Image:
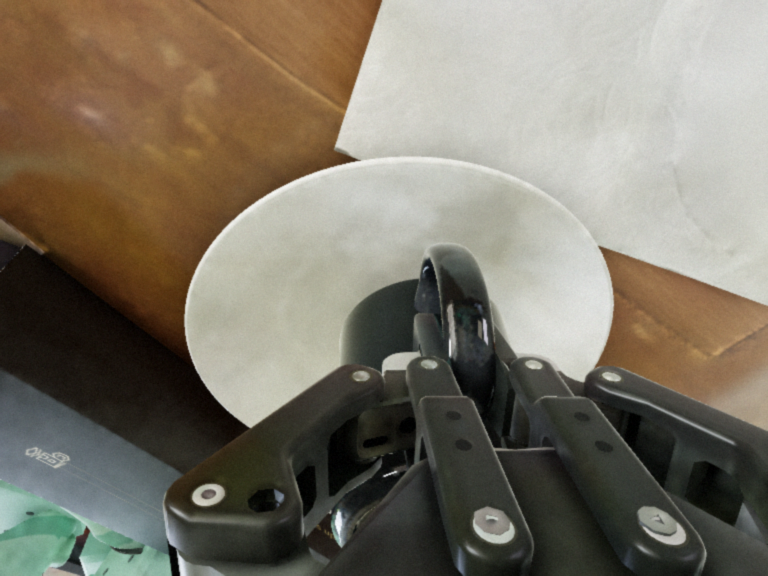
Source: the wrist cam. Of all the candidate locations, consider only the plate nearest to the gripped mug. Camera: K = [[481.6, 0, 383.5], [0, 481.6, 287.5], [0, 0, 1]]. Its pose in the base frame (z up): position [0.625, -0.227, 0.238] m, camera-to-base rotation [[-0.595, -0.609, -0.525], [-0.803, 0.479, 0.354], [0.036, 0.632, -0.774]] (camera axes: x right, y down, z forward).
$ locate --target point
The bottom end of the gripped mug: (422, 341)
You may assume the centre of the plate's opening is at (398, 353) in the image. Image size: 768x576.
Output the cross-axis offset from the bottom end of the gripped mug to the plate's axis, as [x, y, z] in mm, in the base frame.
[-6.0, 18.5, 0.0]

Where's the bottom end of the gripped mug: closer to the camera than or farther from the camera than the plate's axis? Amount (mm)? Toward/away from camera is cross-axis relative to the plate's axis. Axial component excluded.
14.5 mm closer

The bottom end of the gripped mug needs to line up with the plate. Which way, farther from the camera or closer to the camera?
farther

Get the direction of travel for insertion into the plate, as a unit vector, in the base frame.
[0.00, 0.00, -1.00]

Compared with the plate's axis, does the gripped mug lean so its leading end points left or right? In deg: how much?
0°

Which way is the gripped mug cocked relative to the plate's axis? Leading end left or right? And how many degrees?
0°

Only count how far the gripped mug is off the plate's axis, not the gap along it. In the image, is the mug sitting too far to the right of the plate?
Yes

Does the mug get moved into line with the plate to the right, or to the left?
left

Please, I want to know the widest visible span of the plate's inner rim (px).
415

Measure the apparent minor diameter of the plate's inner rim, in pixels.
294

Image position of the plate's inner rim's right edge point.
(602, 333)

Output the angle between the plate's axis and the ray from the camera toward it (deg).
47

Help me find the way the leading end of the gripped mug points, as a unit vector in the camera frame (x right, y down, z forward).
[-0.03, -0.63, 0.78]

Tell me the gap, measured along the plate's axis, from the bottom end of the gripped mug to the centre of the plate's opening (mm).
6.7

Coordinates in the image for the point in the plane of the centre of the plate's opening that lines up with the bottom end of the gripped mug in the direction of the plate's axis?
(420, 331)

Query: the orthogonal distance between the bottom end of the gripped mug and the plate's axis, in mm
19.4
